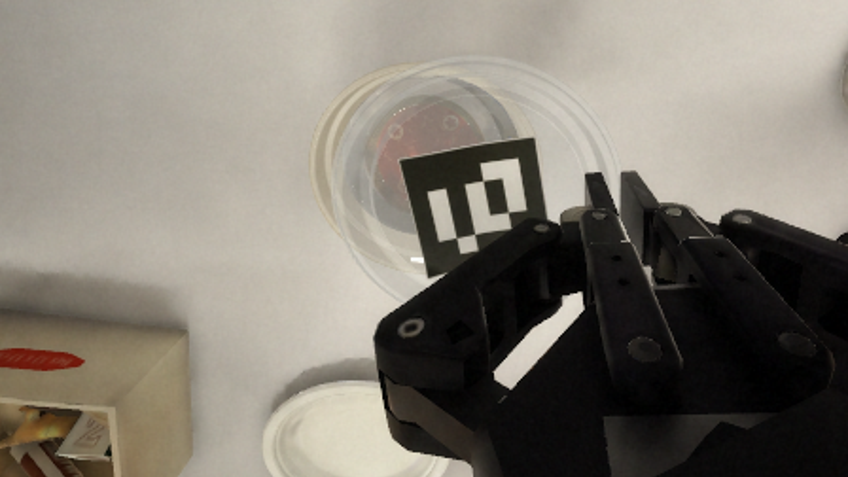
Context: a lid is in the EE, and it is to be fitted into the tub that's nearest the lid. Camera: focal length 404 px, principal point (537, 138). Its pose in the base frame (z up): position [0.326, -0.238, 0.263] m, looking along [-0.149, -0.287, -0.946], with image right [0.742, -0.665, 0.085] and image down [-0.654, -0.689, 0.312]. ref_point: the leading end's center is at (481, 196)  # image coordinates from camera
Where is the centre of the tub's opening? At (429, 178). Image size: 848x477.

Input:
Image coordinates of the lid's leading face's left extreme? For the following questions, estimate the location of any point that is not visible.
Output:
(360, 164)
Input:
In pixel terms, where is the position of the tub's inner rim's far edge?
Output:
(407, 269)
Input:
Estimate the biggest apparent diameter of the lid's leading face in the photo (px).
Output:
243 px
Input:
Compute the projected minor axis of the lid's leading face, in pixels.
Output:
222 px
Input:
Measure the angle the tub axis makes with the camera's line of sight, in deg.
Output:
26°
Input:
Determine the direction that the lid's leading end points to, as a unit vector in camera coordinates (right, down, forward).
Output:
[-0.03, -0.27, 0.96]
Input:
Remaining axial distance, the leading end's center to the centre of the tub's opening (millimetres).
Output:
29.8 mm
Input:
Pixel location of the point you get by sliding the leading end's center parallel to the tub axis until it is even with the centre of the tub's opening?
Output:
(484, 169)
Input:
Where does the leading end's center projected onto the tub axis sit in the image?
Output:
(417, 206)
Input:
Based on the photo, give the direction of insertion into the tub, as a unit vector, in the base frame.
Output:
[0.00, 0.00, -1.00]
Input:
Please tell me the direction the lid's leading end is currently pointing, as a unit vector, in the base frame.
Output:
[0.02, -0.07, -1.00]
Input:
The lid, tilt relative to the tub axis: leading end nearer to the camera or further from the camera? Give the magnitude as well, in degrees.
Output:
Further, 1°
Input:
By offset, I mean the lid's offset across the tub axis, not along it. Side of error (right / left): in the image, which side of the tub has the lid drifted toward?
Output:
Right
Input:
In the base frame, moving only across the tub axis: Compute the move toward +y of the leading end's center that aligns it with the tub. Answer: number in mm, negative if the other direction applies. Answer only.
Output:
15.3
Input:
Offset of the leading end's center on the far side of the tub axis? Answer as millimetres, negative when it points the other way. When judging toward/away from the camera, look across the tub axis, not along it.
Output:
-11.7
